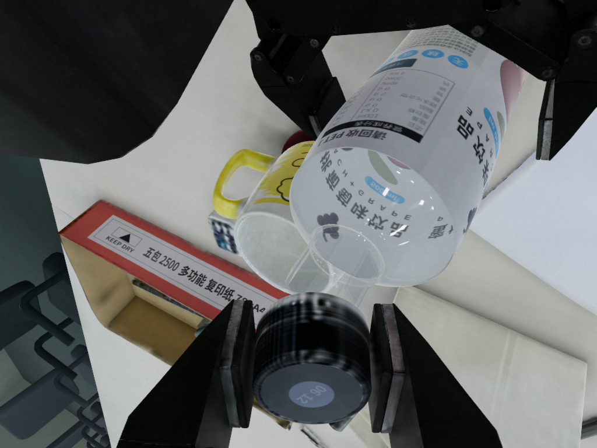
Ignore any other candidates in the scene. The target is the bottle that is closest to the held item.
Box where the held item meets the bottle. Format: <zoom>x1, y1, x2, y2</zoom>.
<zoom>220, 248, 420, 448</zoom>
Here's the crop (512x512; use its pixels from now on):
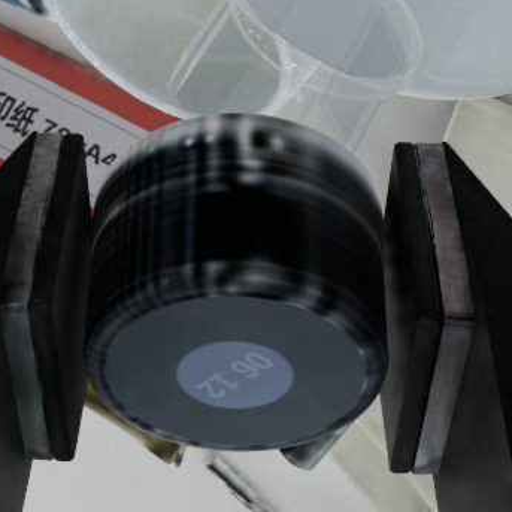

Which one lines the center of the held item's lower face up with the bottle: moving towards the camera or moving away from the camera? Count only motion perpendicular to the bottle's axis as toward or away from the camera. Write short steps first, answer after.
Leading end at (237, 212), bottle at (258, 125)
Gap along the axis ≈ 14.2 mm
Pushed straight on, it lands at (291, 118)
Its miss has a component of 23.9 px towards the camera
Scale that way ≈ 4.42 px/mm
Offset = 23.9 / 4.42 = 5.4 mm
=> away

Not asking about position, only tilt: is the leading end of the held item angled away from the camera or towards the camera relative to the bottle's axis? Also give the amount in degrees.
17° away

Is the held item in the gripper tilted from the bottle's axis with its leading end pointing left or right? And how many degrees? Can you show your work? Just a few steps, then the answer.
Leading end at (237, 212)
20 mm back along its center line: (234, 373)
If it were straight, that would be at (146, 366)
The difference has a component of 77.4 px right
At about 10.22 px/mm, that's 77.4 / 10.22 = 7.6 mm
Its back end leans asin(7.6 / 20) = 22° that way, so its leading end points left
=> 22° left

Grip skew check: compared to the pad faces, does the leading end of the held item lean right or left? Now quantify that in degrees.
0°

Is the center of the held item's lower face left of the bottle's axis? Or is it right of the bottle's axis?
right

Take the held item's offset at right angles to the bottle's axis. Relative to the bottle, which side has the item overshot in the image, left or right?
Right
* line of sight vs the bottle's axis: 59°
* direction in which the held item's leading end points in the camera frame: [0.04, -0.61, 0.80]
